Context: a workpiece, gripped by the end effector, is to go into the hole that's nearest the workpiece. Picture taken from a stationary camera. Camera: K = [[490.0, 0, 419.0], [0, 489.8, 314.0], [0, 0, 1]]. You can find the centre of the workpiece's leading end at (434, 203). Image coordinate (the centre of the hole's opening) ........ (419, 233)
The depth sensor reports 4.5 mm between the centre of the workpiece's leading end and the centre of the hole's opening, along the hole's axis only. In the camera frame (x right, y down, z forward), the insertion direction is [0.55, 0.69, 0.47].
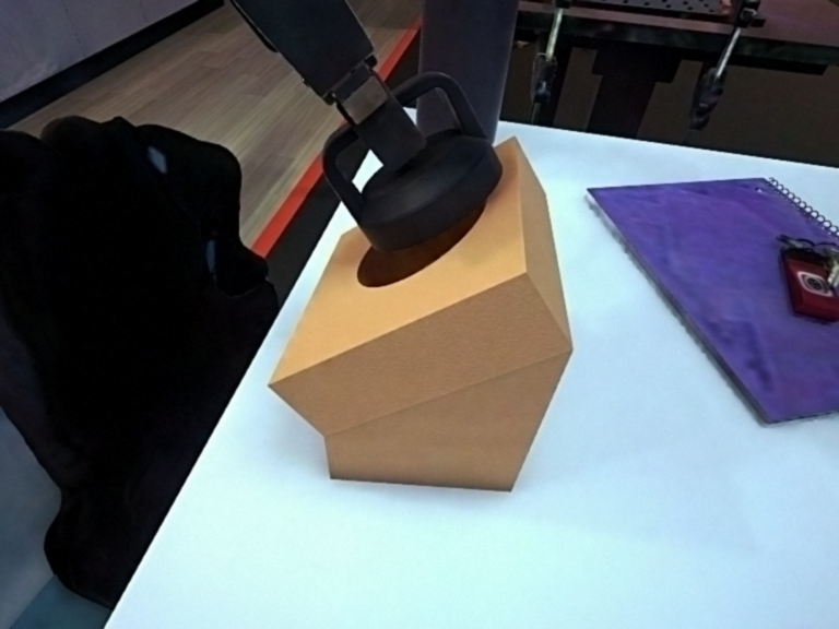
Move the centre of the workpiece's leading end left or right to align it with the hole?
left
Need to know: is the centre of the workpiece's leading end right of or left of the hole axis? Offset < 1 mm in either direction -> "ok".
right
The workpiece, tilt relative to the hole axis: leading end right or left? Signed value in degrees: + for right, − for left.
-2
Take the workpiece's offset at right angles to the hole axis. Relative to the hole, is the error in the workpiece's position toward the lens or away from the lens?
Away from the lens
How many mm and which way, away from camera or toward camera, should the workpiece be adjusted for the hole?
10.3 mm toward the camera.
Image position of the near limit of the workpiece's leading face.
(452, 227)
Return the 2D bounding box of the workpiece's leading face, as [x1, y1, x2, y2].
[372, 158, 502, 252]
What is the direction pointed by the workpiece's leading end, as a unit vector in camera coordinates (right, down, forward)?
[0.51, 0.70, 0.49]
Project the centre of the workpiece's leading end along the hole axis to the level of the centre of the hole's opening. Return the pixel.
(438, 210)
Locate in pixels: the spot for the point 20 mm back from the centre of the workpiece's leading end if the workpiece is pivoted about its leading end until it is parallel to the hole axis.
(412, 170)
